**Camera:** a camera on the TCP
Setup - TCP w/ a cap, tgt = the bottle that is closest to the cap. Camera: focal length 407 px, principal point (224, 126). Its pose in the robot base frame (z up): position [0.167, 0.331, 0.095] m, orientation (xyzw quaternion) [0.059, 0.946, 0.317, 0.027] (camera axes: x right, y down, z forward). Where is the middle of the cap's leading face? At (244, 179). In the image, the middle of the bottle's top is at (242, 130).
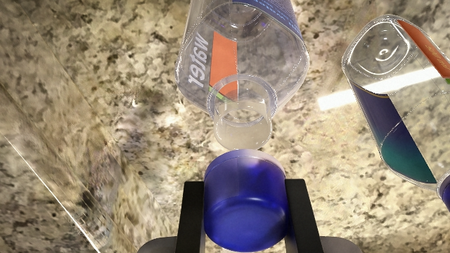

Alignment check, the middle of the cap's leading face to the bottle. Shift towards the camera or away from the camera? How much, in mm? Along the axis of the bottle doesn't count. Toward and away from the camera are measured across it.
Towards, 2.8 mm
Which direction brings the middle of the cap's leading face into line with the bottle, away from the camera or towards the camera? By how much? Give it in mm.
Towards, 2.8 mm
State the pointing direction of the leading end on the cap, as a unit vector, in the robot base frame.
[0.01, 0.00, -1.00]
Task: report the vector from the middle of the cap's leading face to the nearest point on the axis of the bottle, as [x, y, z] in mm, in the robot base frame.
[-0.2, -2.8, 0.0]
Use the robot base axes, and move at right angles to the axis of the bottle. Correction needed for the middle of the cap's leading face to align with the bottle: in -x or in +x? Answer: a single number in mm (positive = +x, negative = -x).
-0.2
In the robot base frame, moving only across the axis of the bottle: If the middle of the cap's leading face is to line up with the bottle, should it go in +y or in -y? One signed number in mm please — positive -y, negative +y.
2.8
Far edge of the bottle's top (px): (243, 152)
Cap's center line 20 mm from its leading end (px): (246, 221)
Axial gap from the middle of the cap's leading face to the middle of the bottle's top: 26.9 mm
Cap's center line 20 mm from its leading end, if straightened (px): (246, 221)
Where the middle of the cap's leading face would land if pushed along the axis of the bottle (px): (243, 135)
